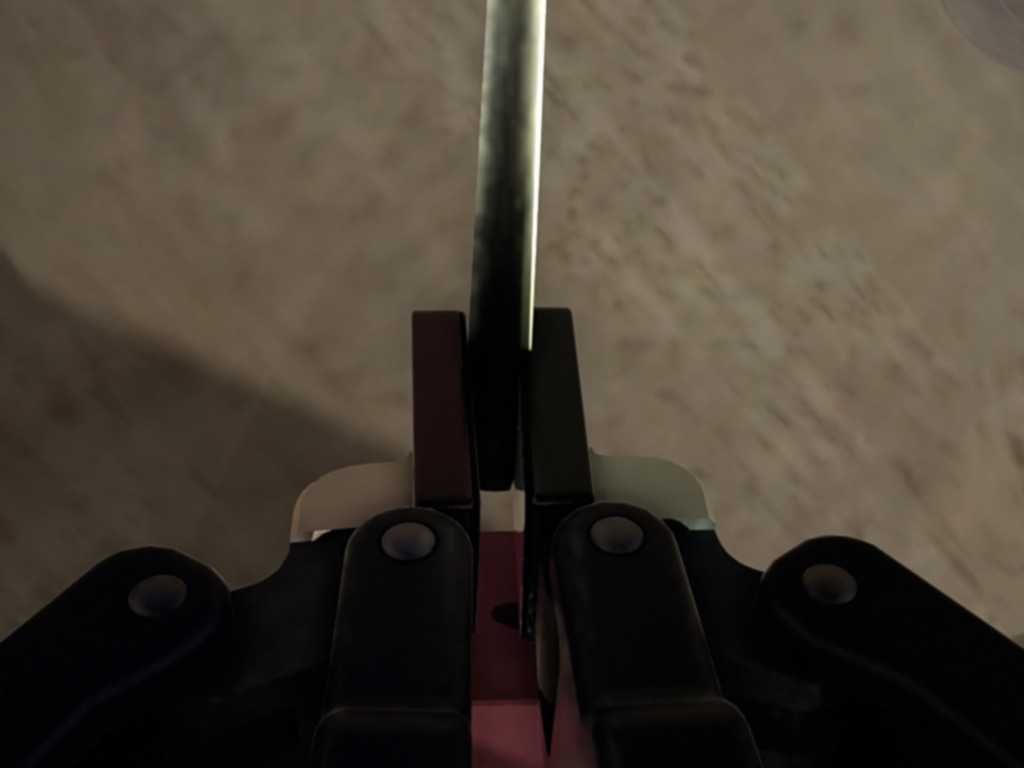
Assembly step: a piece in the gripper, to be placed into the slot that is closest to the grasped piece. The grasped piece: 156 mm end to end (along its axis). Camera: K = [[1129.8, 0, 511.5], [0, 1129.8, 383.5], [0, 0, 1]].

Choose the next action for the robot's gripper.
Swing the piece's tail end 6° away from the viewer, pivoting on its leading end. Shift the piece 6.4 mm to the right and 2.2 mm toward the viewer. Then push it straight in.

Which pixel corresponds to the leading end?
(492, 489)

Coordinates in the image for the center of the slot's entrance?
(535, 616)

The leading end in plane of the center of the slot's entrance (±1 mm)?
No

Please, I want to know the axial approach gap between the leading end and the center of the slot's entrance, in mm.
18.1

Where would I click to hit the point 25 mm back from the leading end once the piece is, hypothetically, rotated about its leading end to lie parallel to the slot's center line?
(501, 306)

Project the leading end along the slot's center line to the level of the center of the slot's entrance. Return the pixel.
(487, 602)
